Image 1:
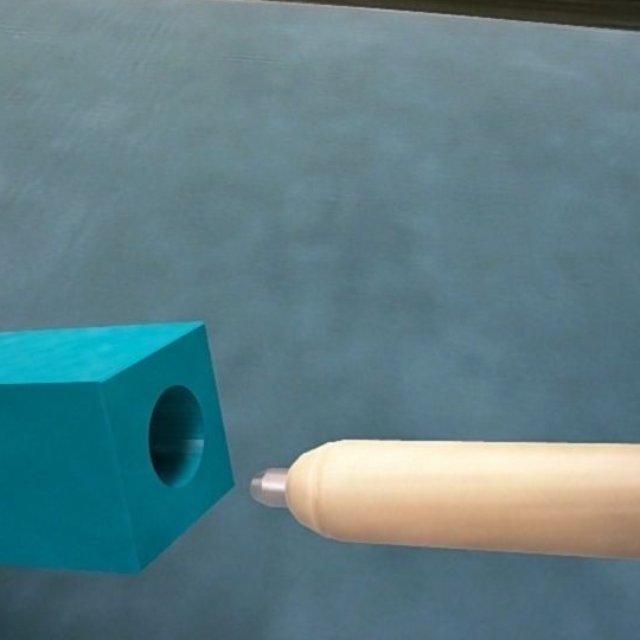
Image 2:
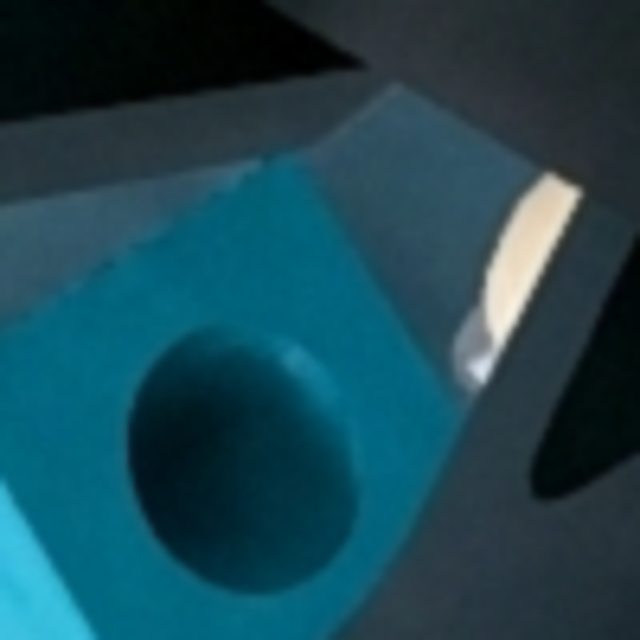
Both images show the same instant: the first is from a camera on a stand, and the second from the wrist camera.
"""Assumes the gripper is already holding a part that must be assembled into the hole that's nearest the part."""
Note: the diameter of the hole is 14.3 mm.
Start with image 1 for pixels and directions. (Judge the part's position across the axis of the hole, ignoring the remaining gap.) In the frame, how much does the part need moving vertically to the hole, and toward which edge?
6.7 mm, toward the top edge
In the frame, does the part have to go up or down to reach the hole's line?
It has to go up in the frame.
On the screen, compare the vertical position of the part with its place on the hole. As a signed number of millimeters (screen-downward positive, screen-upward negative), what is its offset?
+6.7 mm
